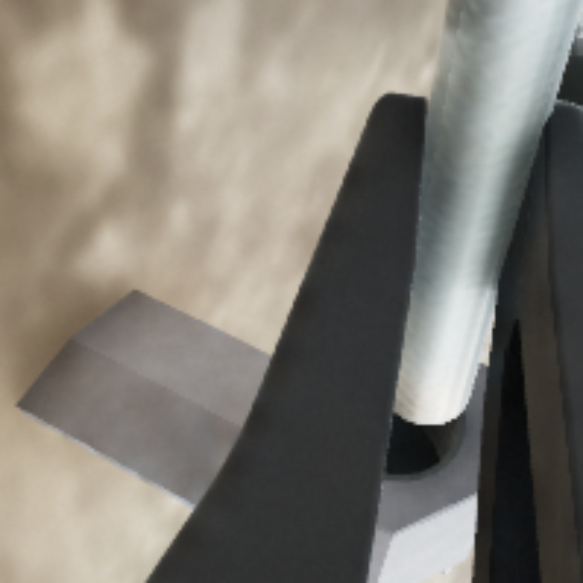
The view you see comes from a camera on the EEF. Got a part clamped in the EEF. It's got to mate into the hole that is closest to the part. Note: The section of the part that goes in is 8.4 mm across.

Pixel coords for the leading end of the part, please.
(425, 390)
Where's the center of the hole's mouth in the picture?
(397, 418)
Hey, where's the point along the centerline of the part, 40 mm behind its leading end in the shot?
(497, 85)
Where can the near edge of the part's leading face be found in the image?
(414, 427)
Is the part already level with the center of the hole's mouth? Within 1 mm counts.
No
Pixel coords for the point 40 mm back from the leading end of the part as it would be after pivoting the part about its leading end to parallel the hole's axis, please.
(511, 114)
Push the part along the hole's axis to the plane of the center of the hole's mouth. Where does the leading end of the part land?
(410, 437)
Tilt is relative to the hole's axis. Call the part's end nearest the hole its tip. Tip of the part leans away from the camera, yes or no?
No
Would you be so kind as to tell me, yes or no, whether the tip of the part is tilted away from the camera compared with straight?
No
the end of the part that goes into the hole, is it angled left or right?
right
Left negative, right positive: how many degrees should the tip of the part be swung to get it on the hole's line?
-2°
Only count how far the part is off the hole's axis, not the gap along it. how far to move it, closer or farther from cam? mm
farther, 2 mm
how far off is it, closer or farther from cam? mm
closer, 2 mm
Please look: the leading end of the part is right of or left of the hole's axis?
Right
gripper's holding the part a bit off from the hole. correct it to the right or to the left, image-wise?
to the left
